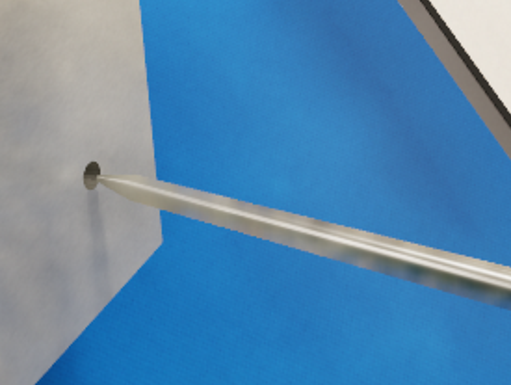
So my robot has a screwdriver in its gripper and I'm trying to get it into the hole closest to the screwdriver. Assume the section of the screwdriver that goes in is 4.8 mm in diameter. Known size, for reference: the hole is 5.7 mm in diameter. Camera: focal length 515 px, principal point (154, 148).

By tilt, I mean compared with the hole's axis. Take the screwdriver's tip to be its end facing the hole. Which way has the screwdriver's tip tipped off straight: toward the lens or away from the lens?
Away from the lens, by 9.3°.
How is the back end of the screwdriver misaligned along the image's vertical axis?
Tilted down
